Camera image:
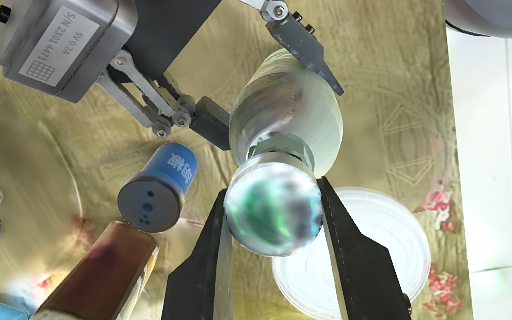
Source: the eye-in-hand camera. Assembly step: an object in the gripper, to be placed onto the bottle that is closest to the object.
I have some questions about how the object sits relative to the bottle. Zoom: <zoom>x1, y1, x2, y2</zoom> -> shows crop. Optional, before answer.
<zoom>160, 100, 330, 270</zoom>
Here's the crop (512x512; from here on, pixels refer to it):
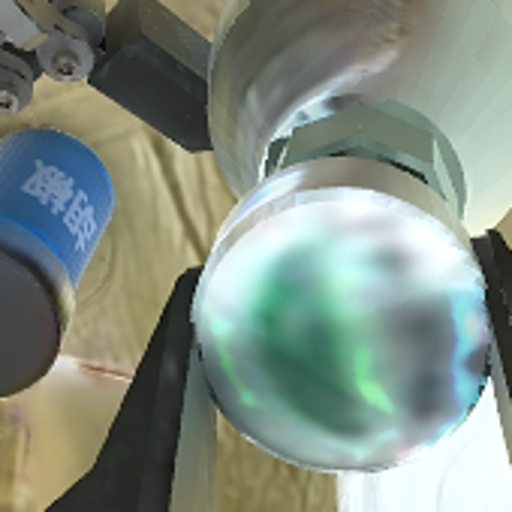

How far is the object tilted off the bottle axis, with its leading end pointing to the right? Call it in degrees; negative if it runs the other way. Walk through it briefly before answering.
Leading end at (343, 288)
10 mm back along its center line: (343, 323)
If it were straight, that would be at (338, 335)
The difference has a component of 4.3 px to the right
At about 9.84 px/mm, that's 4.3 / 9.84 = 0.4 mm
Its tail end leans asin(0.4 / 10) = 2° that way, so its leading end points to the left
=> -2

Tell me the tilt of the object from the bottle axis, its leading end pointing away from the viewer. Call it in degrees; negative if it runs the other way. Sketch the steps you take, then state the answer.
If it were straight, the object would be seen about 29° from end-on
It's seen about 21° from end-on
Its tail end leans 29 - 21 = 8° toward the viewer, so its leading end points away from the viewer
=> 8

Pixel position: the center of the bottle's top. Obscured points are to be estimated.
(356, 230)

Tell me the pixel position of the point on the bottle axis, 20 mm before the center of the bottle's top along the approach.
(346, 310)

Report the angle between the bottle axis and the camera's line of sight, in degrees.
26

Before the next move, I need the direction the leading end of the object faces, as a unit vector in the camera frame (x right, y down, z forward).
[0.05, -0.26, 0.96]

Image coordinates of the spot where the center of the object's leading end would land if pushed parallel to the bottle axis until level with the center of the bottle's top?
(351, 226)

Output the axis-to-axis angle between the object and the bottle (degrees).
9
